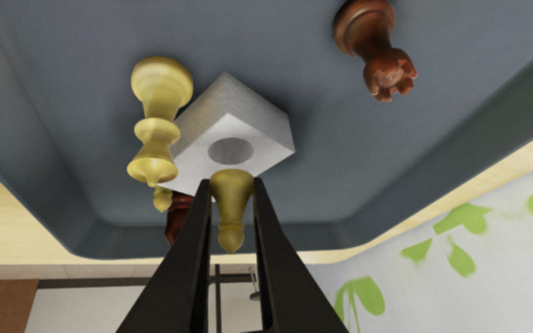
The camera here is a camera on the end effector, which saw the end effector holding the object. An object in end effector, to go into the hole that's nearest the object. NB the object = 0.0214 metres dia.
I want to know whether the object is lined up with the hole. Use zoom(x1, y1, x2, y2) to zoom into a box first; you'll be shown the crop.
zoom(110, 133, 310, 333)
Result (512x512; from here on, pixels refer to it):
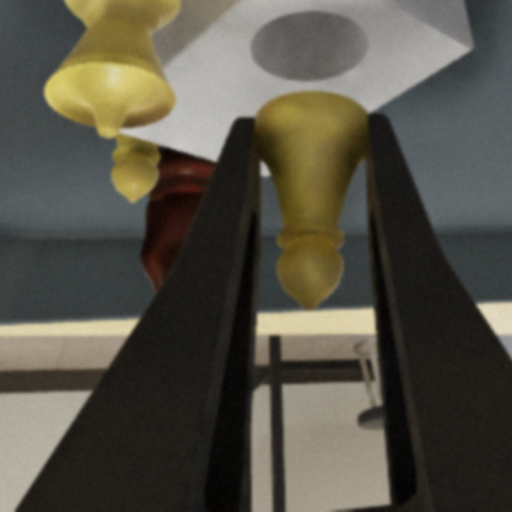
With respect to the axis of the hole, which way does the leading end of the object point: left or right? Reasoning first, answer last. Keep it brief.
Leading end at [313, 121]
30 mm back along its center line: [310, 283]
If it were straight, that would be at [323, 282]
The difference has a component of 13.4 px left
At about 6.3 px/mm, that's 13.4 / 6.3 = 2.1 mm
Its rear end leans asin(2.1 / 30) = 4° that way, so its leading end points right
Answer: Right
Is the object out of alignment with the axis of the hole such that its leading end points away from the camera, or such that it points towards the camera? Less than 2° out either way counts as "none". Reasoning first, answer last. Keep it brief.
If it were straight, the object would be seen about 59° from end-on
It's seen about 59° from end-on
Its rear end leans 59 - 59 = 0°
Answer: none
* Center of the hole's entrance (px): [310, 48]
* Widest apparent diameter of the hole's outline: 118 px
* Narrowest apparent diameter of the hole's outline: 70 px
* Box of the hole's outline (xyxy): [250, 11, 368, 81]
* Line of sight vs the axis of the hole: 54°
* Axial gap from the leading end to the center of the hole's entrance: 16.6 mm
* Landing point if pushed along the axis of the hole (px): [308, 48]
